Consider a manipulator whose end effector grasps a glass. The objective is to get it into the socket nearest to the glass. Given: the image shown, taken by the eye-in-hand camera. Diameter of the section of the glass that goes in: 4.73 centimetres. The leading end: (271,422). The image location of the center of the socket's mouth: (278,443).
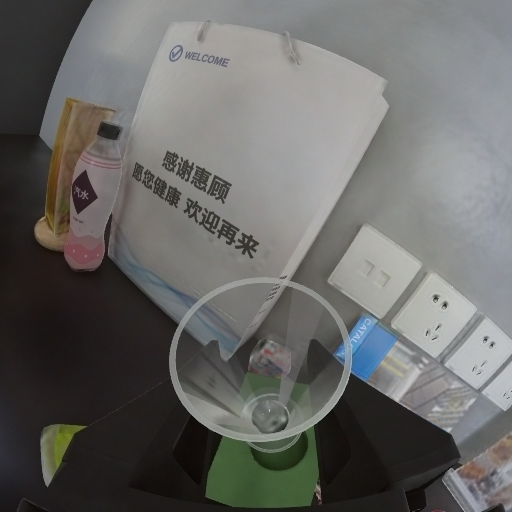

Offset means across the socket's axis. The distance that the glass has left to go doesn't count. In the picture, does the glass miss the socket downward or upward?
It misses upward in the picture.
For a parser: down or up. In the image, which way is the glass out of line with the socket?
up
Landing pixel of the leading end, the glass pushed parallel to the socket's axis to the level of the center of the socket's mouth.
(272,430)
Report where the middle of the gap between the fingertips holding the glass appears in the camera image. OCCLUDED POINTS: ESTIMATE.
(263,350)
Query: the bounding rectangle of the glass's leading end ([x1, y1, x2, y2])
[239, 393, 303, 452]
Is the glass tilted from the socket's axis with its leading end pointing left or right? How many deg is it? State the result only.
0.2° left
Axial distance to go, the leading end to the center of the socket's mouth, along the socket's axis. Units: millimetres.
Can't tell exactly when looking along the axis: about 16 to 40 mm. A side view would help.
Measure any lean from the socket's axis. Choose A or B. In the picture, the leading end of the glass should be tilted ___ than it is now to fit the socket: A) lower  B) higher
A
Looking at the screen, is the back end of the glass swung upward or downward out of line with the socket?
downward
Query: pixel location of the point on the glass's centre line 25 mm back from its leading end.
(270,417)
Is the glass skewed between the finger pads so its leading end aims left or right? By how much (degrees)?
2.1° right
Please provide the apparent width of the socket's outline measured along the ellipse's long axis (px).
60
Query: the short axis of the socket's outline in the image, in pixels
53
